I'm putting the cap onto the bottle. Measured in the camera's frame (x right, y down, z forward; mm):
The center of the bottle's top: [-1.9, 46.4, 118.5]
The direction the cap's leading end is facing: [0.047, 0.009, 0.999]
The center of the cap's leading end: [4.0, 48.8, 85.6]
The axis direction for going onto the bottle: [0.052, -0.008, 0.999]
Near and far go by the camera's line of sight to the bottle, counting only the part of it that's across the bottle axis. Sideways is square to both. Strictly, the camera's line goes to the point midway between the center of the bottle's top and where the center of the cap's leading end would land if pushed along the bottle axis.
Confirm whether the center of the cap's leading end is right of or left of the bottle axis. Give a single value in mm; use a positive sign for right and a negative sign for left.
8
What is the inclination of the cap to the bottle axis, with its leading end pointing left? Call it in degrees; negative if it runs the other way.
0
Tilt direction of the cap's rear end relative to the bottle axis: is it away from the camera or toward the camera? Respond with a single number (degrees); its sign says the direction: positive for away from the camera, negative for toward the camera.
-1
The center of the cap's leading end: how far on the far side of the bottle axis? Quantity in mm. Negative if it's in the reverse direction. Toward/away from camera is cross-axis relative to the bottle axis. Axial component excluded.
1
